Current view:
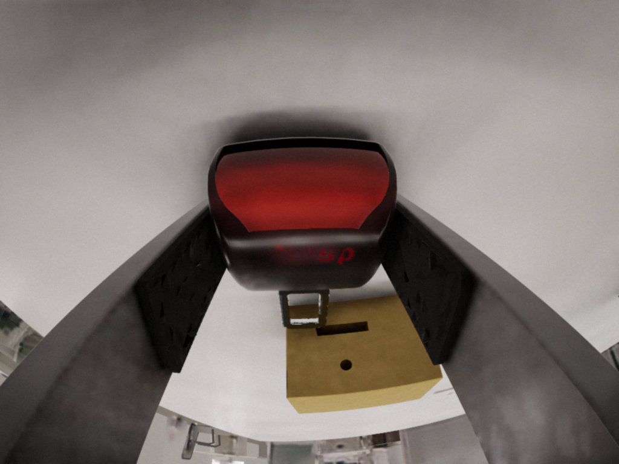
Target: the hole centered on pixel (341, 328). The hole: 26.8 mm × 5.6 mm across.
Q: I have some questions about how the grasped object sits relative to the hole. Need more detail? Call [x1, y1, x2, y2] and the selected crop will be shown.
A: [170, 130, 420, 380]
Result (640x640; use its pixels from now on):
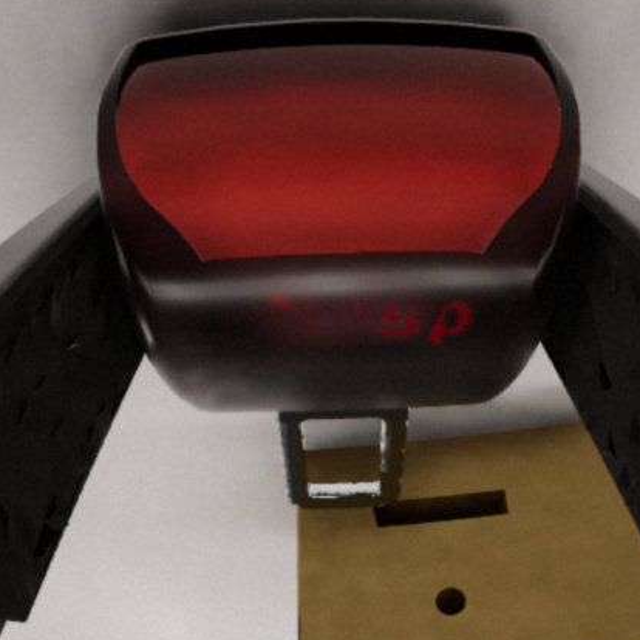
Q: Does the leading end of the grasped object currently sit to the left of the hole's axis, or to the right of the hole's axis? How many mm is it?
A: 18.1 mm left
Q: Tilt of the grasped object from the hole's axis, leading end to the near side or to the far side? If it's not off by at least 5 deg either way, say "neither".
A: neither
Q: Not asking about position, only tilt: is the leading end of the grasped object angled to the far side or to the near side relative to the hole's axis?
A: Near side
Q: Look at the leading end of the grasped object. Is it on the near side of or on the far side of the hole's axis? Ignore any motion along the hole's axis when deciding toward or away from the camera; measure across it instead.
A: Near side
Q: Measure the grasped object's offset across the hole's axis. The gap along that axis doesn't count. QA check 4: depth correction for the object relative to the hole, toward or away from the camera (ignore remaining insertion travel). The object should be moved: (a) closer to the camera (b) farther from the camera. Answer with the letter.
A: b
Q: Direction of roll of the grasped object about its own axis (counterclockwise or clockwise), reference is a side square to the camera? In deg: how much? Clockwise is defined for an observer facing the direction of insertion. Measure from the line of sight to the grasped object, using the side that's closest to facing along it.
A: 1 deg counterclockwise
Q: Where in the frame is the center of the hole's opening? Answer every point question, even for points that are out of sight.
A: [440, 508]
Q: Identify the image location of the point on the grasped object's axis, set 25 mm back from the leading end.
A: [342, 424]
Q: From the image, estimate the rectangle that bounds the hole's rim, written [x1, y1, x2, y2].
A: [371, 489, 508, 526]
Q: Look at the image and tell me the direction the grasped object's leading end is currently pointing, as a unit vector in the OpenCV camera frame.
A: [-0.01, 0.75, 0.66]
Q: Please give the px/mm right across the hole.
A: 5.0
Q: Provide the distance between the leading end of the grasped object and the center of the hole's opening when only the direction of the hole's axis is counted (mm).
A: 10.7
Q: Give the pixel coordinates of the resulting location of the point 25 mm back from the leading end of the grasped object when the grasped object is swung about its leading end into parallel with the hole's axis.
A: [327, 431]
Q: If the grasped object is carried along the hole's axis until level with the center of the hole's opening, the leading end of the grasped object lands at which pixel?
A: [349, 526]
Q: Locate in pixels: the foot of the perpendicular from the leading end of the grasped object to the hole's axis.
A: [440, 483]
